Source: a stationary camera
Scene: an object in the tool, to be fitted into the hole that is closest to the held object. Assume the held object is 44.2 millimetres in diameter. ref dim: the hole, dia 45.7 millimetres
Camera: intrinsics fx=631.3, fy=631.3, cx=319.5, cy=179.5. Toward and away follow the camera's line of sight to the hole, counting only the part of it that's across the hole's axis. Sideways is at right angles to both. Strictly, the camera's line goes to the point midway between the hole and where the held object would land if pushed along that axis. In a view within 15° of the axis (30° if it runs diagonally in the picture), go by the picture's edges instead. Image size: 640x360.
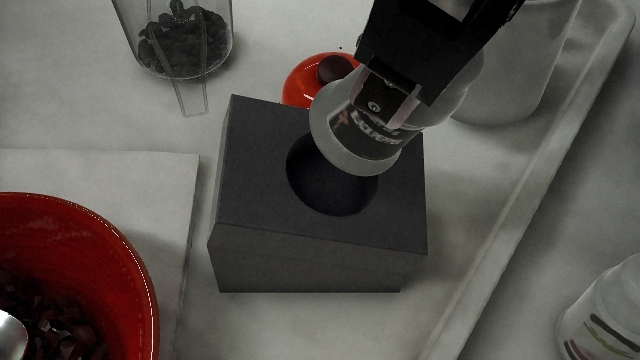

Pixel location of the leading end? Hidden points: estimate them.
(355, 128)

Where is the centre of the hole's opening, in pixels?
(332, 171)

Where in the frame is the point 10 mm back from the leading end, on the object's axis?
(366, 118)

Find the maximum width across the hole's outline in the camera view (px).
97 px

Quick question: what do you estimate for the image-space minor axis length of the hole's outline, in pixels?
81 px

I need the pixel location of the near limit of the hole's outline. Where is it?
(309, 207)

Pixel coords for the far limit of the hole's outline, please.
(354, 139)

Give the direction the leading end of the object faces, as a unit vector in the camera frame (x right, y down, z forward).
[-0.42, 0.34, 0.84]

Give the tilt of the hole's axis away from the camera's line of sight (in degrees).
33 degrees

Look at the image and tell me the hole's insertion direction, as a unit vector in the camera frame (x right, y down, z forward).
[-0.28, 0.44, 0.85]

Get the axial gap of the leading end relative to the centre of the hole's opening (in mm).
34 mm

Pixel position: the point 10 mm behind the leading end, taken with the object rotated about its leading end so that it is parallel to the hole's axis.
(363, 116)

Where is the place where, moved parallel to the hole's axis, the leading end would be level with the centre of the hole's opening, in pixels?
(331, 165)

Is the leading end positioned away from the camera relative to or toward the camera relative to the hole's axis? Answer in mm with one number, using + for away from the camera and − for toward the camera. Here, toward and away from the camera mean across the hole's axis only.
3

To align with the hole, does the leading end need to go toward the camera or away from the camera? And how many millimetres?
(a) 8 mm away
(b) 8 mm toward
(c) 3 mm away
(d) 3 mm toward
d

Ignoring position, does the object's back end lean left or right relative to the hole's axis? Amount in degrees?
right, 10 degrees

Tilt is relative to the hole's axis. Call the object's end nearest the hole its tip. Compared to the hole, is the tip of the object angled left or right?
Left.
